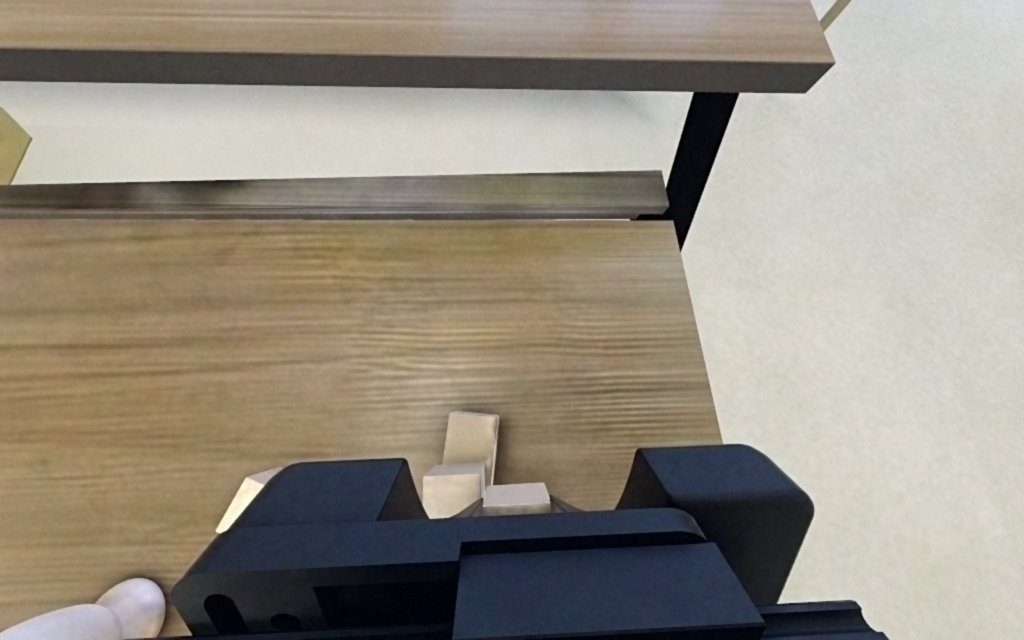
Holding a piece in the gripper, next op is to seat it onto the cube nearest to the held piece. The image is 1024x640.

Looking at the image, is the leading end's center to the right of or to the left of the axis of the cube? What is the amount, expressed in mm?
right, 31.8 mm
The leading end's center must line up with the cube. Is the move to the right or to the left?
left
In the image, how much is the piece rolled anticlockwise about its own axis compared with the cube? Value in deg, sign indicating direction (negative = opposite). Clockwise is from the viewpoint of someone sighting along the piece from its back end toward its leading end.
0
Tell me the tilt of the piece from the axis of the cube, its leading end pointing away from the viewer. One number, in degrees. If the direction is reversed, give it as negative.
-2
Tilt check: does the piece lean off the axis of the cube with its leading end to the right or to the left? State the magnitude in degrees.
right, 1 degree
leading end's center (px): (516, 516)
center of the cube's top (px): (452, 507)
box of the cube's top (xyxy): [421, 472, 482, 543]
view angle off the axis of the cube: 18 degrees
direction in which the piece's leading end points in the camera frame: [-0.02, 0.22, 0.98]
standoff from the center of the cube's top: 1.6 mm
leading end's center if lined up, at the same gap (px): (451, 508)
